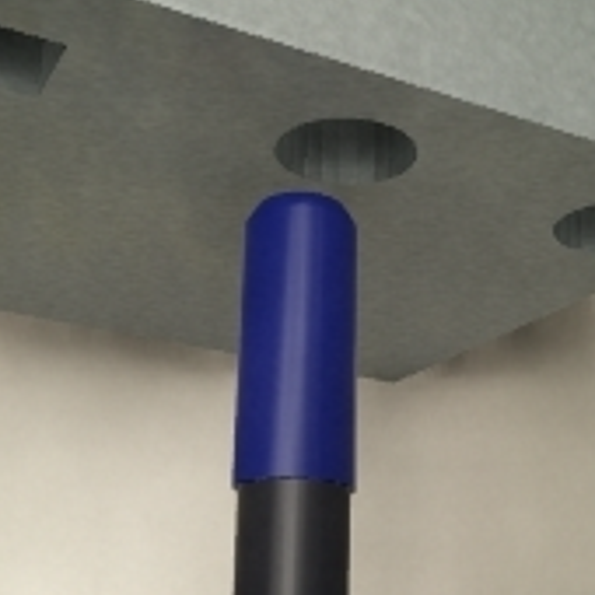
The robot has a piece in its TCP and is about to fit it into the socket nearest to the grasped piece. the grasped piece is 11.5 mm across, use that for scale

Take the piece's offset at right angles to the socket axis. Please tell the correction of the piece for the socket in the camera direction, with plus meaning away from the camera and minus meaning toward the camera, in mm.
+5.3 mm

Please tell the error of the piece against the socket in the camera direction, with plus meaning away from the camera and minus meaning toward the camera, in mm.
-5.3 mm

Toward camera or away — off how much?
5.3 mm toward the camera.

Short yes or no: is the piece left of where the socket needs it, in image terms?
Yes
